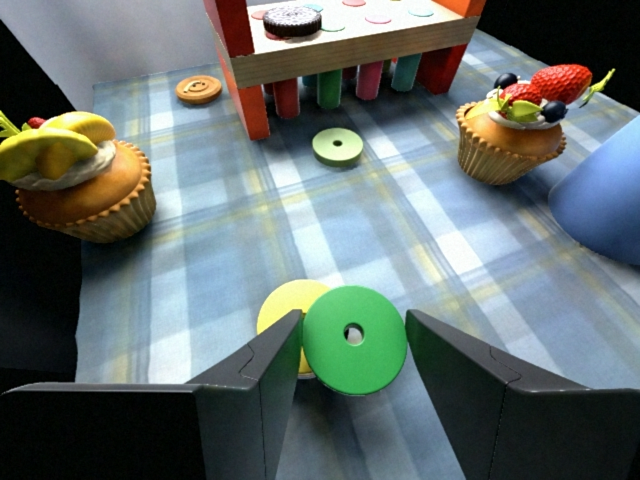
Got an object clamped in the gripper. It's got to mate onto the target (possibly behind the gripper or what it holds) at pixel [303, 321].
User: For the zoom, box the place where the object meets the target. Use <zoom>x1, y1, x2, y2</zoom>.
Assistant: <zoom>140, 110, 510, 480</zoom>
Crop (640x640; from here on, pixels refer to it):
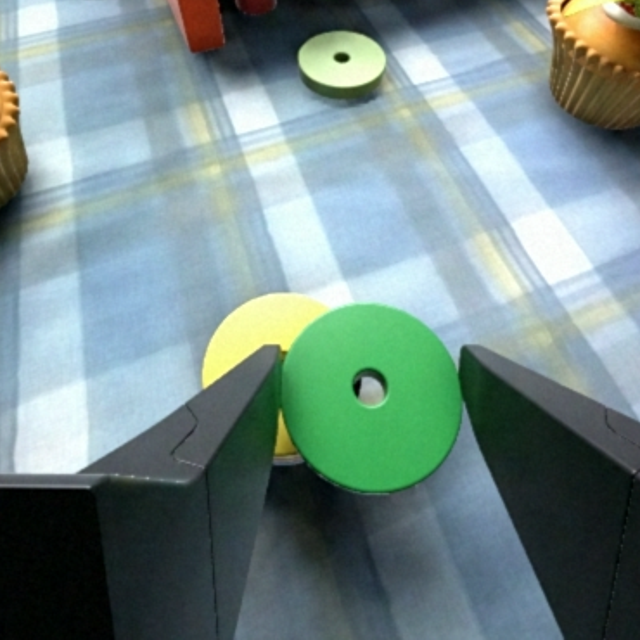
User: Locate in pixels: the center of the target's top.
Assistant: (282, 366)
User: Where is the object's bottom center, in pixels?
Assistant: (367, 394)
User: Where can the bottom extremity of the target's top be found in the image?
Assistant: (279, 456)
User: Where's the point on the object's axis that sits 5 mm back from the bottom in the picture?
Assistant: (369, 389)
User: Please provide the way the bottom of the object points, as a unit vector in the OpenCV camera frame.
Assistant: [0.02, 0.54, 0.84]
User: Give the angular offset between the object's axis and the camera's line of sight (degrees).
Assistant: 13.2 deg
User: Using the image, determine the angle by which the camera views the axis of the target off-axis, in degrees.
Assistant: 15.7 deg
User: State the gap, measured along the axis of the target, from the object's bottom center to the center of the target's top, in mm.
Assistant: 5 mm
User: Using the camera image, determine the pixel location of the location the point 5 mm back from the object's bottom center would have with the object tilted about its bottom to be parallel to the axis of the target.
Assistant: (369, 389)
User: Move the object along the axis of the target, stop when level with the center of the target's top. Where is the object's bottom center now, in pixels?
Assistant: (364, 398)
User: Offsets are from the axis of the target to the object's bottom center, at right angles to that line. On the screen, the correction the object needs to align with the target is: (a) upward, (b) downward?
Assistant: (a) upward
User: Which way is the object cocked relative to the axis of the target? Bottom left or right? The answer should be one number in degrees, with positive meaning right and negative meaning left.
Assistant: 1.4
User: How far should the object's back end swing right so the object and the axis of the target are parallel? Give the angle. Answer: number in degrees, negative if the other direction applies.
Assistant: 1.4
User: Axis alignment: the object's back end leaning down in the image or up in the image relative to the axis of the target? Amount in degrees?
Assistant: Down, 0.3 deg
